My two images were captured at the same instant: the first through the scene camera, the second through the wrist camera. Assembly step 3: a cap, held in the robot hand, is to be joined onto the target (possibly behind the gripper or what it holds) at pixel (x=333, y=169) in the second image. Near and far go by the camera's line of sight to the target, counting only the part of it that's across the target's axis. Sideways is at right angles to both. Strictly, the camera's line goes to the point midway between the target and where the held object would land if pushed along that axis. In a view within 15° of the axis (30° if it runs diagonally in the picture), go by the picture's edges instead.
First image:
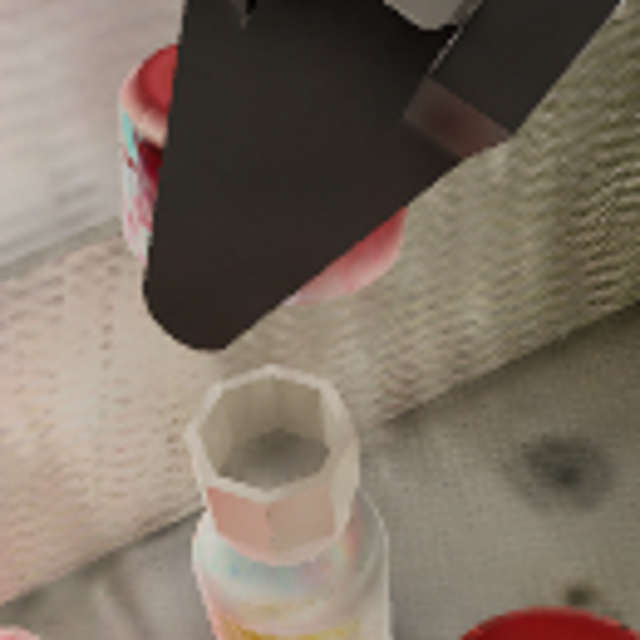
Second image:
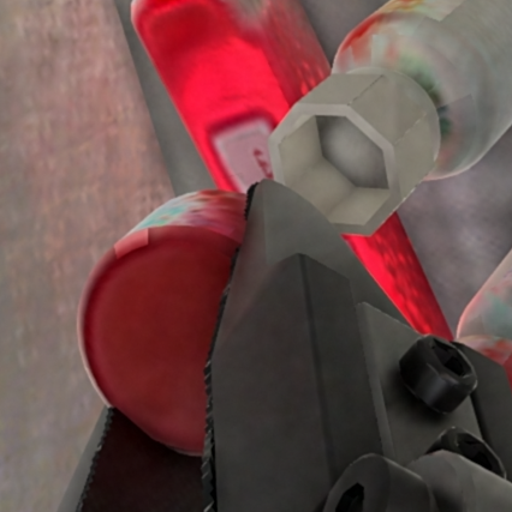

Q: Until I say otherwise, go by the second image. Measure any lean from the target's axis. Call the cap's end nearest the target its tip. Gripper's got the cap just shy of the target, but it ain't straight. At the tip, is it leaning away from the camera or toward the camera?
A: Away
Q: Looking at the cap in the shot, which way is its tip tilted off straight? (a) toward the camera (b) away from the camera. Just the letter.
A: b
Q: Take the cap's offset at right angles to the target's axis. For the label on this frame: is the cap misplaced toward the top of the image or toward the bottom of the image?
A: Bottom
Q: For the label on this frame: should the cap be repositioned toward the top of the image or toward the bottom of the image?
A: Top
